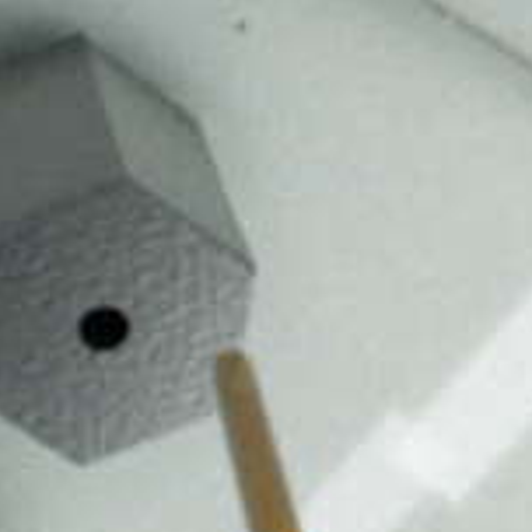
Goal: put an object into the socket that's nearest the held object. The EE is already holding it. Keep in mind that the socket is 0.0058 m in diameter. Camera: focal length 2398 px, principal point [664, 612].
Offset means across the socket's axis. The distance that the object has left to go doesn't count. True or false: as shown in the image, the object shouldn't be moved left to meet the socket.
False
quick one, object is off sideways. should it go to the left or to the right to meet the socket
to the left
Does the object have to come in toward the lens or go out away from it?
out
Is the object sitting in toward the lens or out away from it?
in
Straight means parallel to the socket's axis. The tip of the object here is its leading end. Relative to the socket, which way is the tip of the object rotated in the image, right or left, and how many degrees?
Right, 2 degrees
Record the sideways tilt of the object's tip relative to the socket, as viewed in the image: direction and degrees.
Right, 2°
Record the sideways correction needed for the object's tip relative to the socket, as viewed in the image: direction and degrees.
Left, 2°
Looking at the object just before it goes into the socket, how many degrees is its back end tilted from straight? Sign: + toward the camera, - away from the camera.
+7°
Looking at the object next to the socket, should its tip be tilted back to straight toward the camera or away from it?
Its tip should be tilted back toward the camera.
